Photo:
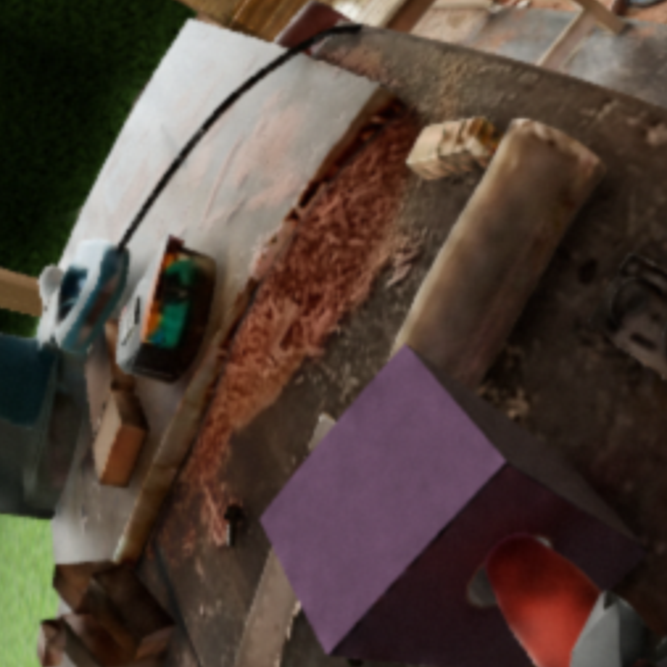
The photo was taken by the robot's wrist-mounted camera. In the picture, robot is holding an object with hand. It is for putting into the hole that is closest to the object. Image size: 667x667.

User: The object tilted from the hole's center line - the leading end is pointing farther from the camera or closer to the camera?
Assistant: Farther
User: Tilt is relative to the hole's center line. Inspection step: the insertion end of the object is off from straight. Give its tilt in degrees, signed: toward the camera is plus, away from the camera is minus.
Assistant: -3°
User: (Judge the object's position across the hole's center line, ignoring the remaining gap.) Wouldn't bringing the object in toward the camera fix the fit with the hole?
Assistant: No
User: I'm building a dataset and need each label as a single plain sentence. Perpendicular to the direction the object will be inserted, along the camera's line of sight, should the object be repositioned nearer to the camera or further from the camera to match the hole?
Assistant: It should be repositioned further from the camera.
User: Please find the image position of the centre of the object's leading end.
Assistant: (508, 554)
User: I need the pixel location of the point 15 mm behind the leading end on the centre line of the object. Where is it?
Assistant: (543, 597)
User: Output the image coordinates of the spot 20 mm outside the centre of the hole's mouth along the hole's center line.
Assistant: (555, 631)
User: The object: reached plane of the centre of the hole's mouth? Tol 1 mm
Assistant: Yes
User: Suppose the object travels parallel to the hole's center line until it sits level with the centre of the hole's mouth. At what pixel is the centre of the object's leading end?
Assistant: (507, 552)
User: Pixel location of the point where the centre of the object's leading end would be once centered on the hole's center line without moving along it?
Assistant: (511, 573)
